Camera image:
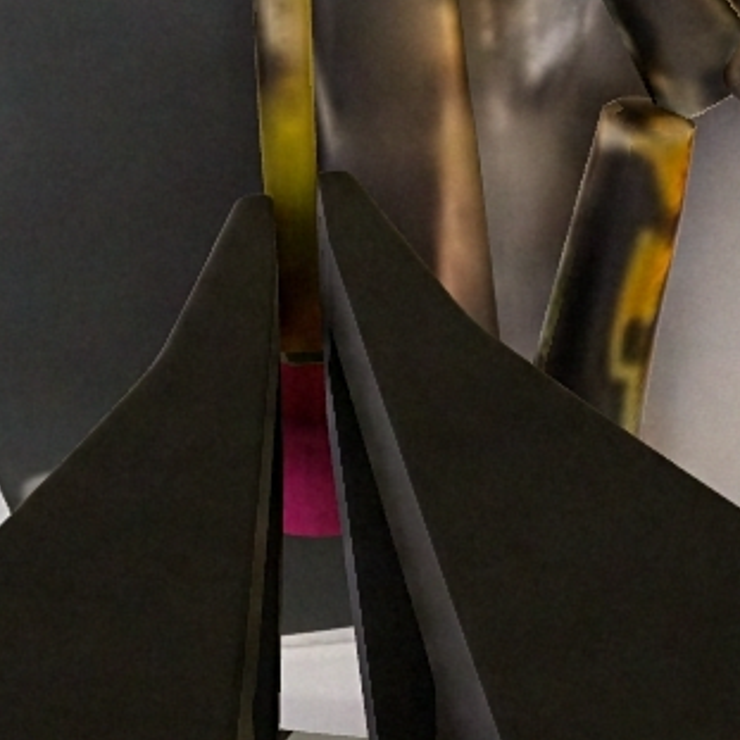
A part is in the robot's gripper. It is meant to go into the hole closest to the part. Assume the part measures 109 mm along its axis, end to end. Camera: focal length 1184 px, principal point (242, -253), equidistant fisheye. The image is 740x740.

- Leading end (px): (300, 346)

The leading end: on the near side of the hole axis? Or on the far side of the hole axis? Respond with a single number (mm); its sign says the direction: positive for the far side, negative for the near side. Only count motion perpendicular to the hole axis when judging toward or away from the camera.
1

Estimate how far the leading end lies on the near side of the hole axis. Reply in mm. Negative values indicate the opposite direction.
-1

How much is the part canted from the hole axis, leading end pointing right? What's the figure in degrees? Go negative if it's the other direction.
-1
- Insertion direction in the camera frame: [0.07, 0.98, 0.17]

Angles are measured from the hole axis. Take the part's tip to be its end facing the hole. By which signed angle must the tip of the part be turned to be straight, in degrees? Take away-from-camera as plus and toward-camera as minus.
-6°

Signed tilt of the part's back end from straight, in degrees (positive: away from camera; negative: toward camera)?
-6°
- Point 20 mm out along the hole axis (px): (307, 191)
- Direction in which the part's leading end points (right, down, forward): [0.05, 0.96, 0.27]
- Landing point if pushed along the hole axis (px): (300, 349)

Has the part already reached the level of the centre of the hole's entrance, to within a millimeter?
Yes
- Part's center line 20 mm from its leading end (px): (295, 198)
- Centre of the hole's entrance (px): (316, 351)
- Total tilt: 6°
